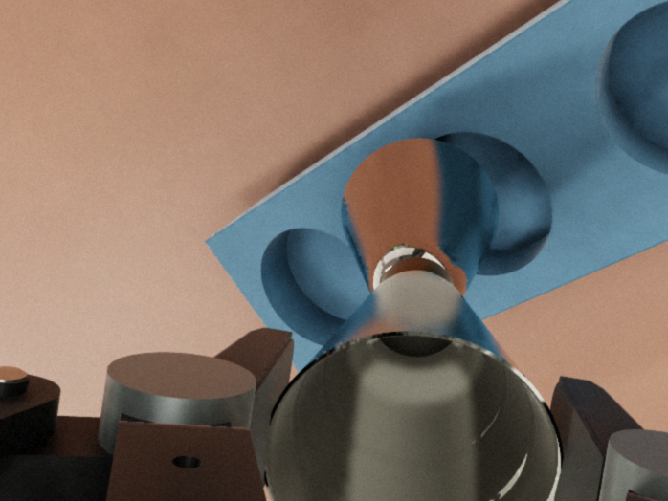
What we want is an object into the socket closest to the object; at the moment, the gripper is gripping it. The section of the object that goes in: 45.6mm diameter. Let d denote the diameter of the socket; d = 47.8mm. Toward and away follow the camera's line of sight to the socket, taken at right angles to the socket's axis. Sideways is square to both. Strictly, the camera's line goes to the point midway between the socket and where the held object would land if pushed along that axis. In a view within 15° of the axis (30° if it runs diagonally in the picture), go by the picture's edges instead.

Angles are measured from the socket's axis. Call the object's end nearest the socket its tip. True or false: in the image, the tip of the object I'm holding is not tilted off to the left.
False
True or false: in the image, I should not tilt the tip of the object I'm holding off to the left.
True
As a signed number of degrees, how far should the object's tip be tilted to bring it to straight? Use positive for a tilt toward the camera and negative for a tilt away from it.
+19°
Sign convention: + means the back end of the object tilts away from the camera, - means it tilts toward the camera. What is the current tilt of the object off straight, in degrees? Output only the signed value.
-19
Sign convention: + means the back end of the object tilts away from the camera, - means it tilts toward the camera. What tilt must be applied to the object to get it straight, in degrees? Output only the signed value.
+19
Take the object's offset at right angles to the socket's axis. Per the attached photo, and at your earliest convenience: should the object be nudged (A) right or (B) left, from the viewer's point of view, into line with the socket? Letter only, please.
A
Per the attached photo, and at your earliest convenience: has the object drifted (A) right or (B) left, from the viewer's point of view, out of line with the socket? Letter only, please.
B
